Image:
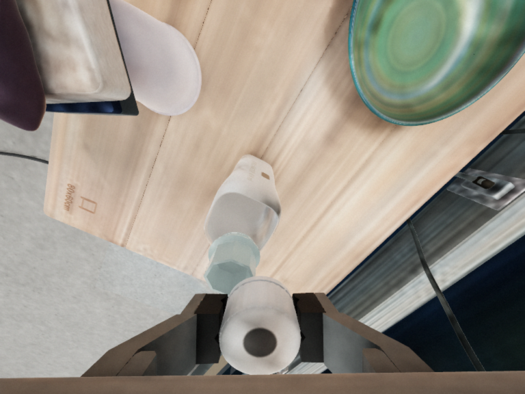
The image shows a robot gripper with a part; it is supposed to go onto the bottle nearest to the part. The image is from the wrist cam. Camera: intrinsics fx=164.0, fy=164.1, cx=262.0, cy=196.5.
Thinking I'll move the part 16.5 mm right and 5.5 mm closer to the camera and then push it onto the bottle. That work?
Not yet. That move goes the wrong way. Tilt the part's rear end 14 degrees farther from the camera, pivoting on its leading end. Shift the part 16.5 mm left and 5.5 mm closer to the camera. Then slide it straight on.
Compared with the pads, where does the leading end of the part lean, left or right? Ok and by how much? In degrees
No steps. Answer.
0 degrees
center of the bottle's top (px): (229, 279)
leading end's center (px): (260, 305)
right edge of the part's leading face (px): (292, 308)
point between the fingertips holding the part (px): (260, 306)
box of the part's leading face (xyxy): [227, 275, 292, 333]
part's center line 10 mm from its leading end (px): (260, 324)
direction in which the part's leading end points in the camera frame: [-0.01, -0.15, 0.99]
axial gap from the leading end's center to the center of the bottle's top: 8.6 mm
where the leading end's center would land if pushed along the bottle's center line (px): (260, 289)
